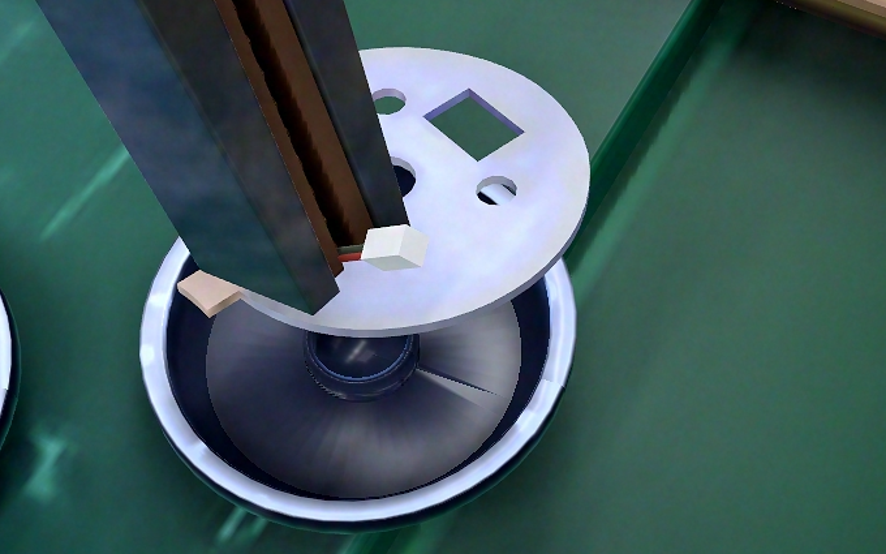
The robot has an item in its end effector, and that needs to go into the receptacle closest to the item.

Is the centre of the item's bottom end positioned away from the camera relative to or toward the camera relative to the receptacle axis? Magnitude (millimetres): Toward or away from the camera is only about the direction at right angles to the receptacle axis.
0 mm

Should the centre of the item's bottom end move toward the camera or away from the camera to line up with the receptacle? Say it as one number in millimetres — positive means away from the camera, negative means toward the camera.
0

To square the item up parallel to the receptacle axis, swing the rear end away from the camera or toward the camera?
toward

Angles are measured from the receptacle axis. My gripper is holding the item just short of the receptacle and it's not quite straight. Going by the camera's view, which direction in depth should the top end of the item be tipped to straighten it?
Toward the camera

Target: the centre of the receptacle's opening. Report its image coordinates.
[355, 319]

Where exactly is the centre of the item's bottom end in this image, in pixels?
[374, 196]

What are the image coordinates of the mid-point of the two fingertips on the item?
[295, 229]

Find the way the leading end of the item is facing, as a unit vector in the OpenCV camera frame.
[0.07, 0.65, 0.75]

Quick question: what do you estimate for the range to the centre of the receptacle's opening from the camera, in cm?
24.3 cm

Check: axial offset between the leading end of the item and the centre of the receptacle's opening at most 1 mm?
no

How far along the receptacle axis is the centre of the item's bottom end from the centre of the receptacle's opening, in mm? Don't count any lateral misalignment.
31 mm

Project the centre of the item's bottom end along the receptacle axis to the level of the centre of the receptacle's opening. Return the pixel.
[394, 310]
